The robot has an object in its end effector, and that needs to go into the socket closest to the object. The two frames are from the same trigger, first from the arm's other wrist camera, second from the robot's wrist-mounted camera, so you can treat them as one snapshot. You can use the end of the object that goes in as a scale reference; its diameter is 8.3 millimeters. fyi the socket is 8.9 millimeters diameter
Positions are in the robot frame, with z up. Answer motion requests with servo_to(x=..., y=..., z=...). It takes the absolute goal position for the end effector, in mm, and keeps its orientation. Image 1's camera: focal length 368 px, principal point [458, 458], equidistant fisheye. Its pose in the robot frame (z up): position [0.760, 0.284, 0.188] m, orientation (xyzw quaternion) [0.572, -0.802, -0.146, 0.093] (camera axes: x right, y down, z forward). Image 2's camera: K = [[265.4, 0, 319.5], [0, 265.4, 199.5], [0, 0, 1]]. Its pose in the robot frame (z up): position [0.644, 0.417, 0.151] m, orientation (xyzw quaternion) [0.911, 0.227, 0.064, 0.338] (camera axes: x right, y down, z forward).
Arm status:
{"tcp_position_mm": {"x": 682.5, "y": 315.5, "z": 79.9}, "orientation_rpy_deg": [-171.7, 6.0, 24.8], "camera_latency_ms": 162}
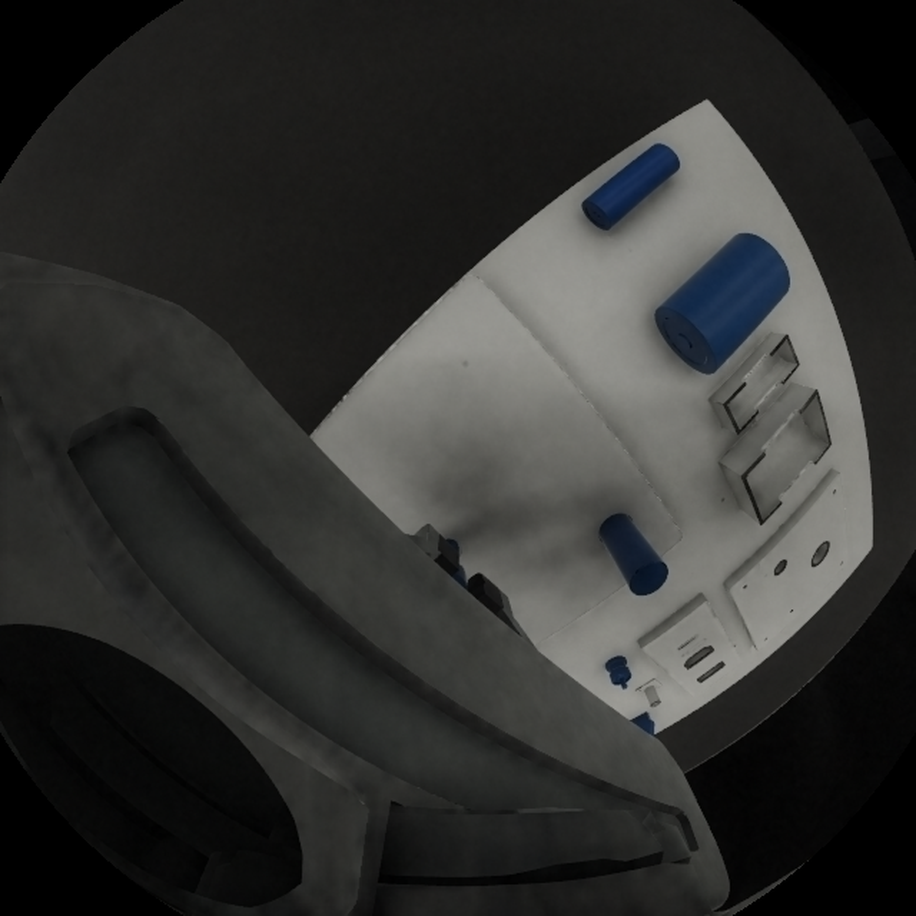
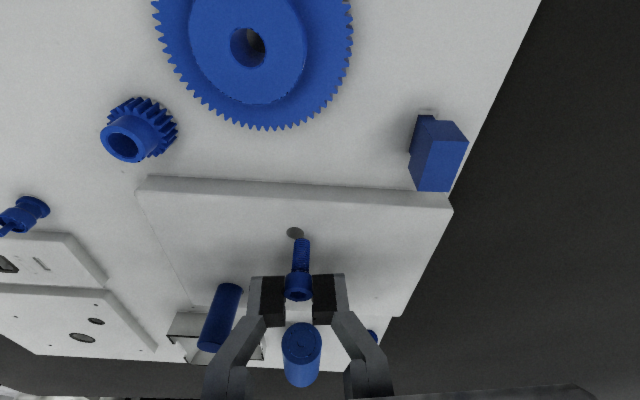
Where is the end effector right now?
{"x": 682.5, "y": 315.5, "z": 79.9}

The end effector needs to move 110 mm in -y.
servo_to(x=682.5, y=205.5, z=79.9)
